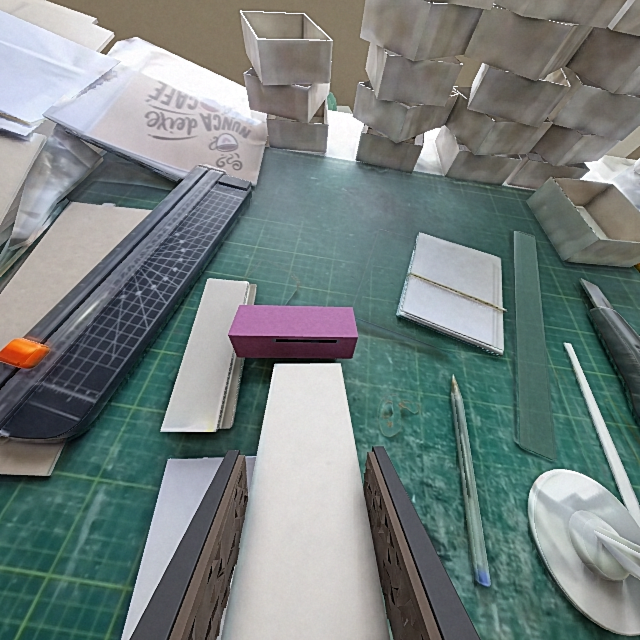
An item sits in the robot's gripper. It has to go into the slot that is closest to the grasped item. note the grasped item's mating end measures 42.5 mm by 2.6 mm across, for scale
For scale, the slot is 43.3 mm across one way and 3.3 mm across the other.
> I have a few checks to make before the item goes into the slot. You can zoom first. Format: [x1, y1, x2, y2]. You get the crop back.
[50, 250, 440, 640]
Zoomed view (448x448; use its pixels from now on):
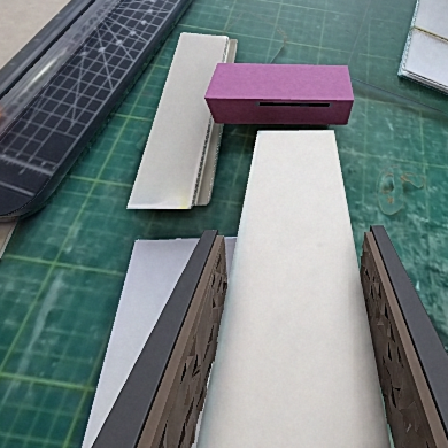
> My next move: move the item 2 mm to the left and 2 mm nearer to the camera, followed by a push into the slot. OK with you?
Not yet. Tilt the item's rear end 14° further from the camera, pivoting on its leading end. Then make that move, and push it straight in.
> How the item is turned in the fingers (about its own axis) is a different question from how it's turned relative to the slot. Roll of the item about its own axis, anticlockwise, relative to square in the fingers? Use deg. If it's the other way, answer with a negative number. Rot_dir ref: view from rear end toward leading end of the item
1
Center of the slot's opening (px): (294,104)
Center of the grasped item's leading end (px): (296,131)
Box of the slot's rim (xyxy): [258, 102, 329, 106]
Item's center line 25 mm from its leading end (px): (295,167)
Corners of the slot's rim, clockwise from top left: (258,102), (329,103), (329,106), (259,105)
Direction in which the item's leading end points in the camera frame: [-0.05, -0.51, 0.86]
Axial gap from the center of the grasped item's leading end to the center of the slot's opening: 18 mm
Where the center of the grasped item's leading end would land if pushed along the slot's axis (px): (296,106)
